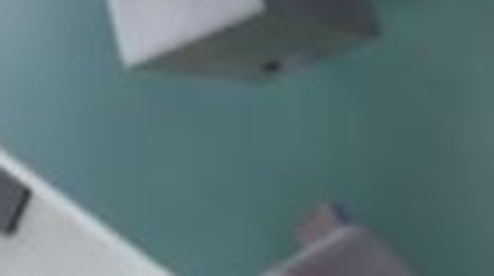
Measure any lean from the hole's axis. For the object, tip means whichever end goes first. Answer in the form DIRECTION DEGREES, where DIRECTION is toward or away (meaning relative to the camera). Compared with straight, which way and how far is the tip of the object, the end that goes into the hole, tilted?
away 6.7
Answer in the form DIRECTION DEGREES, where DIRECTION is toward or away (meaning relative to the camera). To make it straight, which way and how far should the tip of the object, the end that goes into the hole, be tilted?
toward 6.7
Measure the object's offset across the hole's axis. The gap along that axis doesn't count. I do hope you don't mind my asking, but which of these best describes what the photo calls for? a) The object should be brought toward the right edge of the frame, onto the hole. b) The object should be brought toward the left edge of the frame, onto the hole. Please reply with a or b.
a
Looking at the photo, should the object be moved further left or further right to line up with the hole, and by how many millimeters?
Further right, 1.7 mm
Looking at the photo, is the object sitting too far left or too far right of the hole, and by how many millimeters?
Too far left, 1.7 mm
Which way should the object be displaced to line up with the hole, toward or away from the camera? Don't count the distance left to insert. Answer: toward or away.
toward
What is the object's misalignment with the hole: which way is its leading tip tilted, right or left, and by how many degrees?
Left, 17.7 degrees
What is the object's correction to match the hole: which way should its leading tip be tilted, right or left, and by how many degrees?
Right, 17.7 degrees
